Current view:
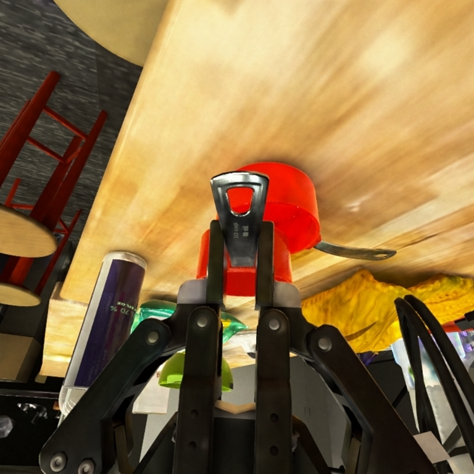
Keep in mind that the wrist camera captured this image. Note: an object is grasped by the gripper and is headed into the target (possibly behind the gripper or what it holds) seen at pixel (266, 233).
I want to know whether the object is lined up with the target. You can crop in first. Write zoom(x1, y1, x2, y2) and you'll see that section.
zoom(140, 140, 400, 400)
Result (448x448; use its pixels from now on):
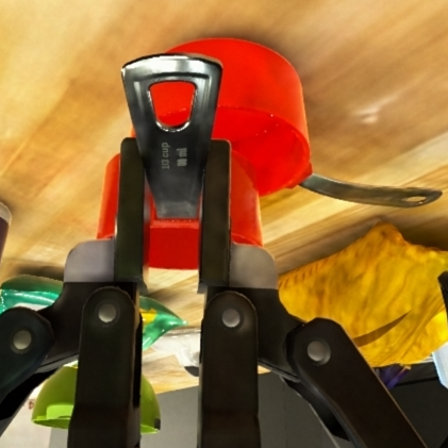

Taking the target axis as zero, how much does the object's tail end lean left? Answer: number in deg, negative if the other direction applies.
-1.2

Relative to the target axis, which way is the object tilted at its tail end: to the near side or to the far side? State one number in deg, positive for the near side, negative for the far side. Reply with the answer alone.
-6.7

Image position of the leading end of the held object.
(180, 172)

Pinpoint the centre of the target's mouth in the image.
(217, 161)

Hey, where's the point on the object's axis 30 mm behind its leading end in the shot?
(178, 245)

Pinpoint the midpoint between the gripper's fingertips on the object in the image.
(176, 156)

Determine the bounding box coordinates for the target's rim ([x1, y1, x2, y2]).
[132, 109, 305, 200]

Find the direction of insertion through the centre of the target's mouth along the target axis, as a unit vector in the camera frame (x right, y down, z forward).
[0.06, -0.86, 0.51]

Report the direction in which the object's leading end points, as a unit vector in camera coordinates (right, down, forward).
[0.03, -0.91, 0.41]

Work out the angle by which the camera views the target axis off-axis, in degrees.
58.2°

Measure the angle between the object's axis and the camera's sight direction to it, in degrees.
66.2°

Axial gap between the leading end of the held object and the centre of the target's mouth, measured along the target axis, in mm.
5.7 mm

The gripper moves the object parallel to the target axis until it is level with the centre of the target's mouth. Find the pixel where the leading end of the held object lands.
(180, 160)
